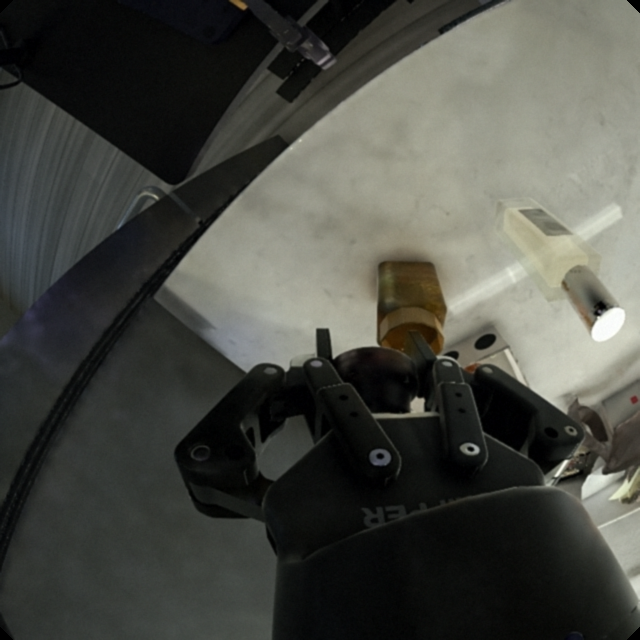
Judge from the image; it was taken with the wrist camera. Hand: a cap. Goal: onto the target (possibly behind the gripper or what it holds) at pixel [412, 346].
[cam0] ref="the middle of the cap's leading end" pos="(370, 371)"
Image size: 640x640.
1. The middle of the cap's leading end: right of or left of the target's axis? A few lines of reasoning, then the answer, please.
Leading end at (370, 371), target at (412, 346)
Gap along the axis ≈ 26.2 mm
Pushed straight on, it lands at (371, 336)
Its miss has a component of 40.5 px left
Scale that way ≈ 1.71 px/mm
Offset = 40.5 / 1.71 = 23.7 mm
Final answer: Left
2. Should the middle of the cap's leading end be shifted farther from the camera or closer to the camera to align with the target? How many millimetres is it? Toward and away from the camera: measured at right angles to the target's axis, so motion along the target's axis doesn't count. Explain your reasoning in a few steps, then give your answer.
Leading end at (370, 371), target at (412, 346)
Gap along the axis ≈ 26.2 mm
Pushed straight on, it lands at (371, 336)
Its miss has a component of 12.4 px closer to the camera
Scale that way ≈ 1.23 px/mm
Offset = 12.4 / 1.23 = 10.1 mm
Final answer: 10.1 mm farther
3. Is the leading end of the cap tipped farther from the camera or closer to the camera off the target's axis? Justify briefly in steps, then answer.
If it were straight, the cap would be seen about 50° from end-on
It's seen about 54° from end-on
Its tail end leans 54 - 50 = 4° farther from the camera, so its leading end points closer to the camera
Final answer: Closer
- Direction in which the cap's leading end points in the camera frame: [0.07, -0.69, 0.72]
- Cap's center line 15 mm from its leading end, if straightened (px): (370, 395)
